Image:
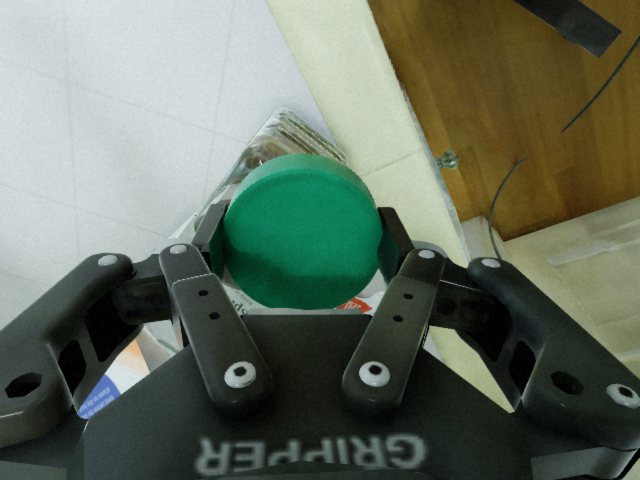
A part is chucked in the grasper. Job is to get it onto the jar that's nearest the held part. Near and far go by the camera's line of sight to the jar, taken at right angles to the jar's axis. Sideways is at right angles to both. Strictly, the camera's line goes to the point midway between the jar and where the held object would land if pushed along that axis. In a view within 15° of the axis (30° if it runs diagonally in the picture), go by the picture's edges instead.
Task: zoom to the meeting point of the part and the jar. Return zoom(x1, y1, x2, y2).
zoom(70, 0, 460, 390)
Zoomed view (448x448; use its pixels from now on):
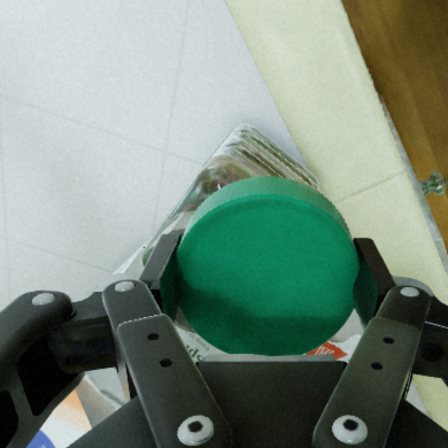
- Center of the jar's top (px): [209, 286]
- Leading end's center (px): [268, 260]
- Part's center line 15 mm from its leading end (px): [268, 278]
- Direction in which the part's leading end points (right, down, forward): [-0.04, -0.46, 0.89]
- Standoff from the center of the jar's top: 10 mm
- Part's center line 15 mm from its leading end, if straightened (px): [262, 281]
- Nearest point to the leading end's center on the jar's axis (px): [203, 299]
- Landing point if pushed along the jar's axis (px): [271, 248]
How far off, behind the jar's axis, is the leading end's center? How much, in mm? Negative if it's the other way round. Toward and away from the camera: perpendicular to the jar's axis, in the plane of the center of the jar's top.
-29
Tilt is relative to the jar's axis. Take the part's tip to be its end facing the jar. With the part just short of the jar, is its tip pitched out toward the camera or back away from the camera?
Back away from the camera
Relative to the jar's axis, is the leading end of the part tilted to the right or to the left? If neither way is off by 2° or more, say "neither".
Left
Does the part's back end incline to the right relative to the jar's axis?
Yes
